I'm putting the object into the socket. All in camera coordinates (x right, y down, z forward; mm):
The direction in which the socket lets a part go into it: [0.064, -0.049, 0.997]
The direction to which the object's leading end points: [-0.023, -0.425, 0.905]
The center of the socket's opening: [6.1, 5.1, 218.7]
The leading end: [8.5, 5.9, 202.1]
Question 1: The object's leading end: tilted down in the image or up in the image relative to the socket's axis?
up
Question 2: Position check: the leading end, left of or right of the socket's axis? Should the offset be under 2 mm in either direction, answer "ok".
right
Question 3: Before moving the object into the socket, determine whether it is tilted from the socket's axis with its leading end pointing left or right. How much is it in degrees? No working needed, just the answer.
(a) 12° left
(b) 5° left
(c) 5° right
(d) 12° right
b
